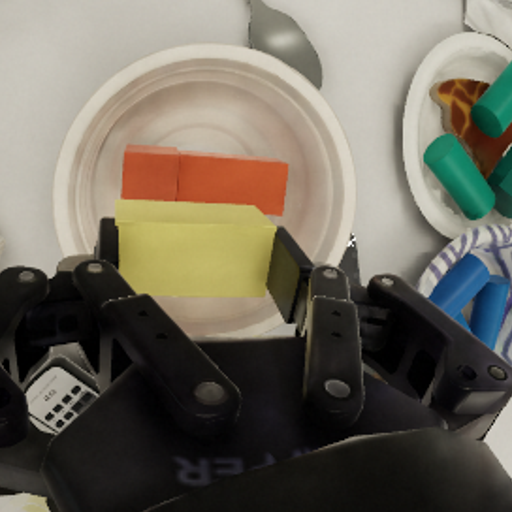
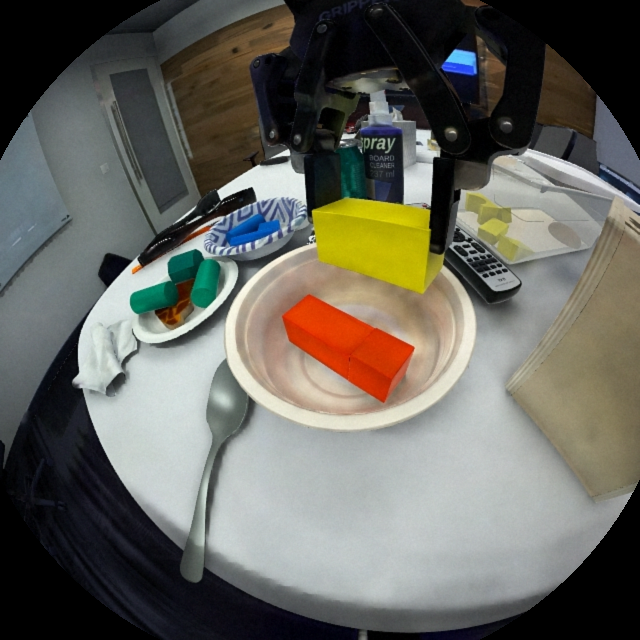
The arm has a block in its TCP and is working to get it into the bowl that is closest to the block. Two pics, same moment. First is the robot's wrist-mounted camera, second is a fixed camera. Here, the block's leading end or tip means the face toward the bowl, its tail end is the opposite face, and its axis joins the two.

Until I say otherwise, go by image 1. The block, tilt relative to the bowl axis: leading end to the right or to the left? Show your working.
Leading end at [183, 234]
20 mm back along its center line: [191, 252]
If it were straight, that would be at [188, 246]
The difference has a component of 3.1 px to the right
At about 2.6 px/mm, that's 3.1 / 2.6 = 1.2 mm
Its tail end leans asin(1.2 / 20) = 3° that way, so its leading end points to the left
Final answer: left
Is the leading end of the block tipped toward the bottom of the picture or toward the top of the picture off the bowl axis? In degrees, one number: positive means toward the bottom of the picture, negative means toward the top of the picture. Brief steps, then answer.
Leading end at [183, 234]
20 mm back along its center line: [191, 252]
If it were straight, that would be at [188, 246]
The difference has a component of 5.8 px toward the bottom of the picture
At about 2.52 px/mm, that's 5.8 / 2.52 = 2.3 mm
Its tail end leans asin(2.3 / 20) = 7° that way, so its leading end points toward the top of the picture
Final answer: -7
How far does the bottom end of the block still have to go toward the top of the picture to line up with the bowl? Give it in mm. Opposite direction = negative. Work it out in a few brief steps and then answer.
Leading end at [183, 234], bowl at [212, 203]
Gap along the axis ≈ 26.9 mm
Pushed straight in, it lands at [178, 221]
Its miss has a component of 18.4 px toward the bottom of the picture
Scale that way ≈ 2.04 px/mm
Offset = 18.4 / 2.04 = 9.0 mm
Final answer: 9.0
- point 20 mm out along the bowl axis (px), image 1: [219, 210]
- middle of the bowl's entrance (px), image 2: [347, 300]
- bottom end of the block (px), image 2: [379, 263]
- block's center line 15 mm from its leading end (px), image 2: [379, 236]
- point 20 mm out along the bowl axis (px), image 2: [344, 274]
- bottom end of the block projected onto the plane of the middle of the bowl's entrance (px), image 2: [378, 301]
